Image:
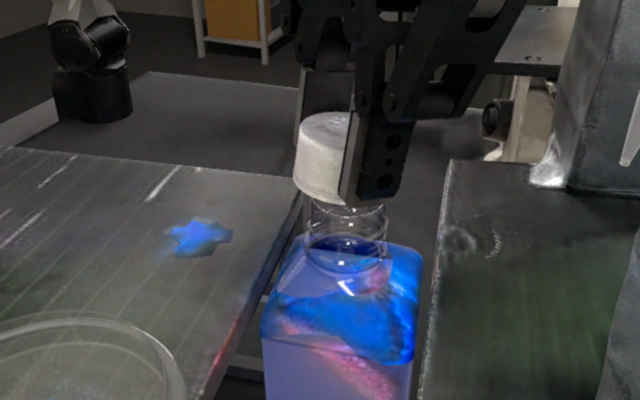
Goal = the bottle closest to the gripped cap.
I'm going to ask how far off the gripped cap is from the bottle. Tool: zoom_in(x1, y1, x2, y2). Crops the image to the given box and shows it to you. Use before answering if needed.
zoom_in(290, 130, 450, 290)
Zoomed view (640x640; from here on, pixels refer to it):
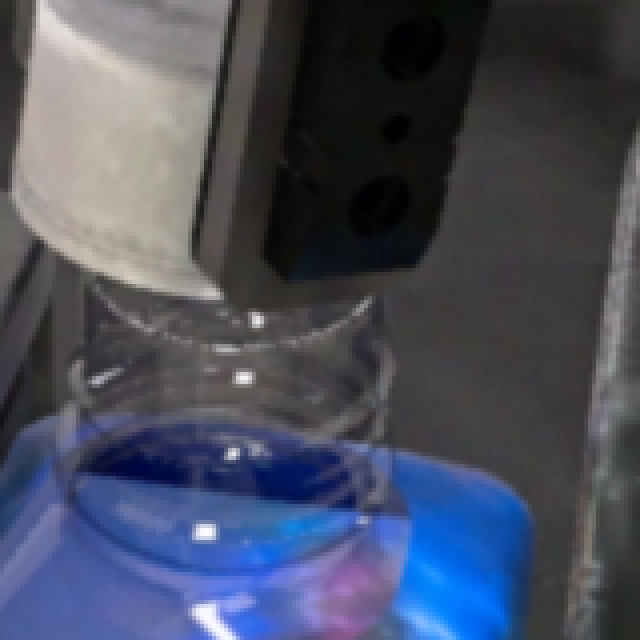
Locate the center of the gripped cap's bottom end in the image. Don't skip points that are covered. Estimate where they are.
[204, 202]
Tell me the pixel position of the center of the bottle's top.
[234, 265]
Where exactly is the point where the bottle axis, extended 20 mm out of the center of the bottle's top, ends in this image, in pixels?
[238, 100]
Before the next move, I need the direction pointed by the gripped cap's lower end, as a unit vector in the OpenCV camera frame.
[-0.10, 0.86, 0.50]
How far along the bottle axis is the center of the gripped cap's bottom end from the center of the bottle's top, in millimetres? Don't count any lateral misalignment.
8.8 mm
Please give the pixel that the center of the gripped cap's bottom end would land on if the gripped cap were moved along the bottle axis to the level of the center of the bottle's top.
[203, 273]
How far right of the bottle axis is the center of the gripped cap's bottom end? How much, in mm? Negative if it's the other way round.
-3.3
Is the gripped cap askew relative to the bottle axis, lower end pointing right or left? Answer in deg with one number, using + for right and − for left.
-6
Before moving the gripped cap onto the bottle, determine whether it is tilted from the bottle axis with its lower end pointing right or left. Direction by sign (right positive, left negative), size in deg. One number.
-6
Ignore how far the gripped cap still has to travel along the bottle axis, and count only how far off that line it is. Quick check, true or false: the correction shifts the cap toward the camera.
False
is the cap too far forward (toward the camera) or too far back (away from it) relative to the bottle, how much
too far forward, 1.8 mm
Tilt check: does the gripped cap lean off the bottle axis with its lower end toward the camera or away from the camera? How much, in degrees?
toward, 2°
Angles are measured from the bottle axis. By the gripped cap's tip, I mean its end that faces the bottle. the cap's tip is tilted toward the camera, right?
yes
